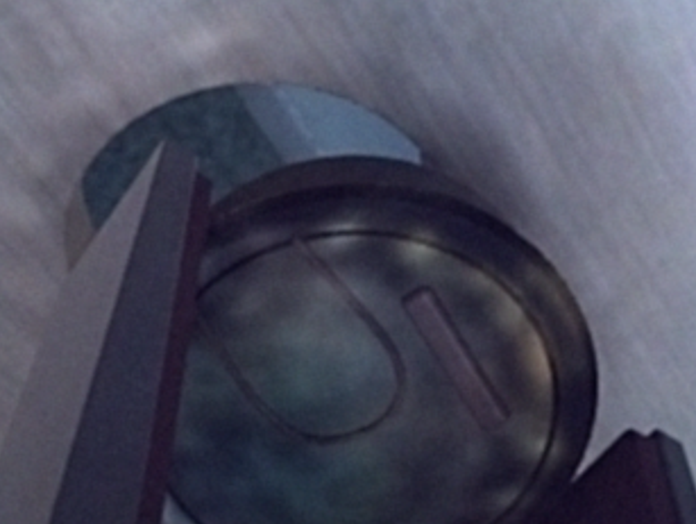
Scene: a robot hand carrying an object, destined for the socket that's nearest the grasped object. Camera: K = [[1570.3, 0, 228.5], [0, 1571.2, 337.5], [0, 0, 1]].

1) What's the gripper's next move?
Swing the object's back end 8° away from the viewer, pivoting on its leading end. Move the object 9.7 mm to the left. Then slide it straight in.
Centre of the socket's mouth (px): (260, 256)
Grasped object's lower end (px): (348, 336)
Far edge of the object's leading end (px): (347, 497)
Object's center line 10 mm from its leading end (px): (353, 385)
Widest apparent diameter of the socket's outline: 386 px
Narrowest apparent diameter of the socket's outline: 314 px
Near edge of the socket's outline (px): (255, 83)
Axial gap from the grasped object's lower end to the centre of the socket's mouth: 15.3 mm
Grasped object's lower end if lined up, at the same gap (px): (257, 339)
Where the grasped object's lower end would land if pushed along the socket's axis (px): (344, 252)
